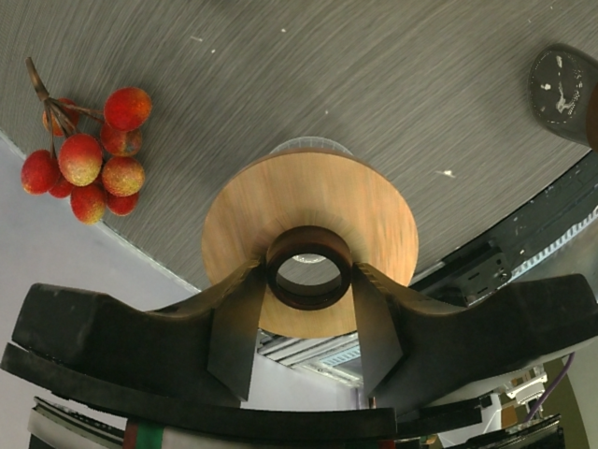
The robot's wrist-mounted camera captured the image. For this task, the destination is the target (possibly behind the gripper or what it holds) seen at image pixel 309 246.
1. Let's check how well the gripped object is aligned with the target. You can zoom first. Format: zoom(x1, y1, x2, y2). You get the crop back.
zoom(80, 40, 440, 400)
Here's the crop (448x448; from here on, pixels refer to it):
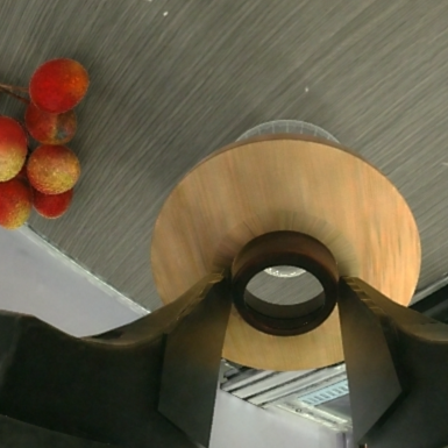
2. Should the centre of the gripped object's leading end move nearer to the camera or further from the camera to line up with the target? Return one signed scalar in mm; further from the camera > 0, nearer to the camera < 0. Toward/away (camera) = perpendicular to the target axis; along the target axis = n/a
18.8
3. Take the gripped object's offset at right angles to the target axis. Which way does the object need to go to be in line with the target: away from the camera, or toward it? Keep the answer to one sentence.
It needs to go away from the camera.
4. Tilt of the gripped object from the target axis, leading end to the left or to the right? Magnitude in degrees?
0°
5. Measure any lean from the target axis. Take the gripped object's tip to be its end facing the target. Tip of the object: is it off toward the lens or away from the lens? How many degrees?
Away from the lens, 12°
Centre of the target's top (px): (285, 256)
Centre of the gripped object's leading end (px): (285, 264)
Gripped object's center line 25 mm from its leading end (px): (284, 296)
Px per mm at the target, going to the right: 1.8
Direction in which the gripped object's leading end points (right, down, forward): [0.05, -0.44, 0.90]
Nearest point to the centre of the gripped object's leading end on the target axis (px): (284, 291)
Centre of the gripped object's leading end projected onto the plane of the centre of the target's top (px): (286, 230)
